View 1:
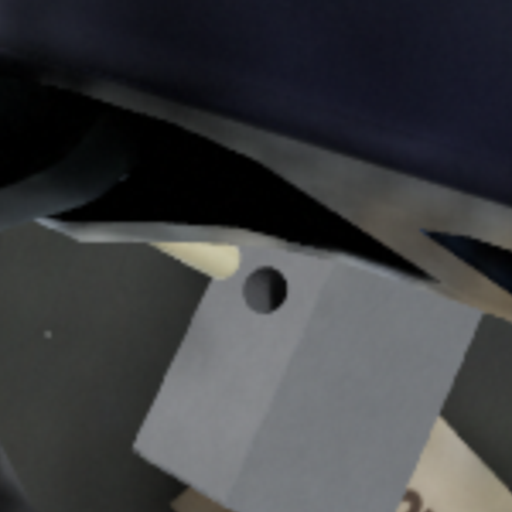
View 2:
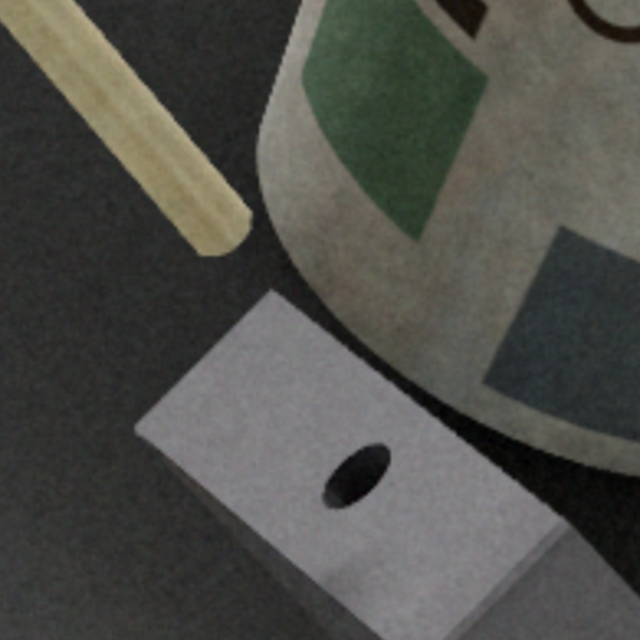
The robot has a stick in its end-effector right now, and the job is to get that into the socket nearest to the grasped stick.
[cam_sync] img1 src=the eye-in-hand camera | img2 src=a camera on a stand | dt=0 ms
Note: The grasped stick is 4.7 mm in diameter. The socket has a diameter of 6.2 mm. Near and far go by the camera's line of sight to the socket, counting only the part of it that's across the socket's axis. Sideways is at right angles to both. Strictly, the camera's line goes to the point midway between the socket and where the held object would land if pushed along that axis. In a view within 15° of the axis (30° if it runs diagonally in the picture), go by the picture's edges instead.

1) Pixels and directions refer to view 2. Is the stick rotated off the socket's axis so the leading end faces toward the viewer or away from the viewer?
away
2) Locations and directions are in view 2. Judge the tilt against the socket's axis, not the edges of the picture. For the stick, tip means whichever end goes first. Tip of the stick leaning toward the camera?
No
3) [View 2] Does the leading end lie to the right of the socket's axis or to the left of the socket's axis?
right
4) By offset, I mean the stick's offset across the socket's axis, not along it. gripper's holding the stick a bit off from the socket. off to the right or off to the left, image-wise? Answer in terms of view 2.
to the right
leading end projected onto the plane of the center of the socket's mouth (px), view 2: x=408, y=428
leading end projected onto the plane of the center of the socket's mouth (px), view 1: x=296, y=309
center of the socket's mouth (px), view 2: x=356, y=476
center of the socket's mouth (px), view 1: x=265, y=290
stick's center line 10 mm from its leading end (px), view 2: x=147, y=141
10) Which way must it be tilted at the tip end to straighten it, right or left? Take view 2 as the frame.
right
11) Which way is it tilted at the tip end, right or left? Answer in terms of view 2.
left
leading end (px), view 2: x=228, y=236
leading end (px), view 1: x=223, y=260
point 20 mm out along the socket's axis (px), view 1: x=194, y=243
